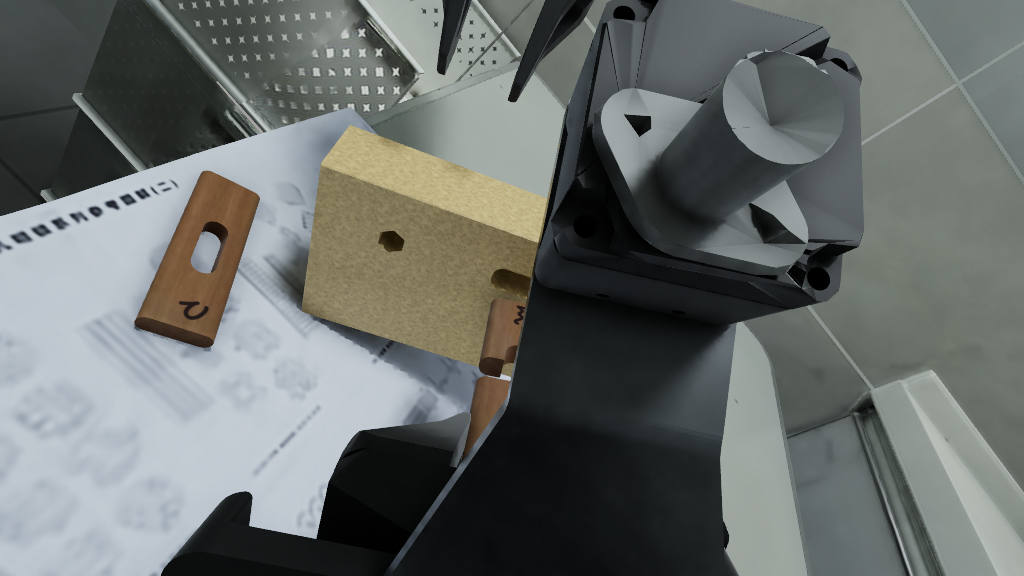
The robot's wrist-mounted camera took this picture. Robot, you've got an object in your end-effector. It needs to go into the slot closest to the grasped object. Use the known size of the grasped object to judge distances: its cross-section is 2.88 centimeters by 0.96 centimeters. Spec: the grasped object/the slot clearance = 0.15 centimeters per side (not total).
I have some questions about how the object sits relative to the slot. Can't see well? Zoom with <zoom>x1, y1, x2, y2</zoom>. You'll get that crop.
<zoom>460, 250, 570, 360</zoom>
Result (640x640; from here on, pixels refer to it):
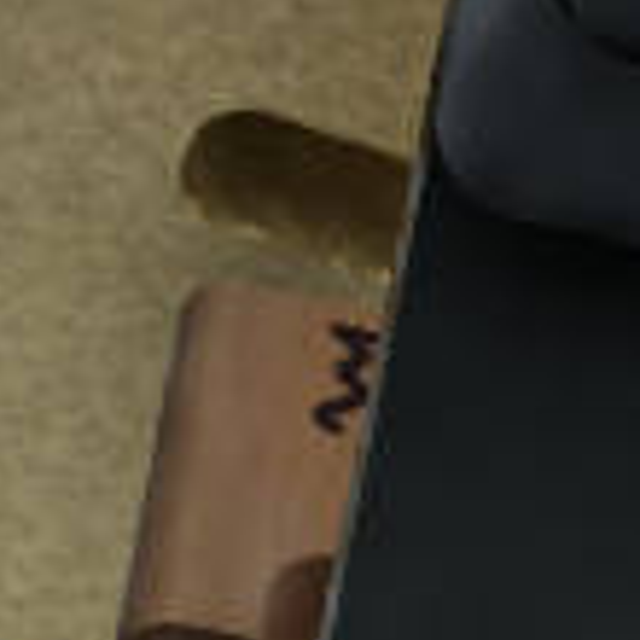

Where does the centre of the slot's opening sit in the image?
[376, 215]

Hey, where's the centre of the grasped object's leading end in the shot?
[361, 359]

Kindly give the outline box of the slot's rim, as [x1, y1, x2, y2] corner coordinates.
[180, 110, 573, 316]

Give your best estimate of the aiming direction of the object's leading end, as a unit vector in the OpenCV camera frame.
[0.08, -0.55, 0.83]

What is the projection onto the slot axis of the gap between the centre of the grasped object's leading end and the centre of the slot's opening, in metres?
0.0114

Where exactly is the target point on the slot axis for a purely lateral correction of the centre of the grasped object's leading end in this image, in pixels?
[364, 315]

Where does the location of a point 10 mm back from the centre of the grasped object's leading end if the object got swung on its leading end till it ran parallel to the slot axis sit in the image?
[350, 452]

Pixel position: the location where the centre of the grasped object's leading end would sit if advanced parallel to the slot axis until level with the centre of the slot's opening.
[373, 260]

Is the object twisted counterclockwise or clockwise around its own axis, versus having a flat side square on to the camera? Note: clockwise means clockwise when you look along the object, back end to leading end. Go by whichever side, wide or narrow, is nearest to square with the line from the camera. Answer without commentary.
clockwise

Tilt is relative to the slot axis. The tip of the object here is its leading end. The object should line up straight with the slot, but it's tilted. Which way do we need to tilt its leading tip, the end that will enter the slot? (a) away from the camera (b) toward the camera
b

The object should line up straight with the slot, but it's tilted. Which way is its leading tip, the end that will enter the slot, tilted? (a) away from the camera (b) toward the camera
a

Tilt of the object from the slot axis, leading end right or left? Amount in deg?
0°

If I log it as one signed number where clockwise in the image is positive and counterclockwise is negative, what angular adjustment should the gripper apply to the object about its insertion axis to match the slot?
9°

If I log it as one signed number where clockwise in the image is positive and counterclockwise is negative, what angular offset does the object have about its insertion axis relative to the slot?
-9°

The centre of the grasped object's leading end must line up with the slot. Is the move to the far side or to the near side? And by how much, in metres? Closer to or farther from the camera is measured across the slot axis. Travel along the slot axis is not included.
0.0047 m to the near side

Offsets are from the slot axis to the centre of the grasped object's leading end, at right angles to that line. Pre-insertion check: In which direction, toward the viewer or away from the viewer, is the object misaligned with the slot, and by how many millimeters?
Away from the viewer, 4.7 mm
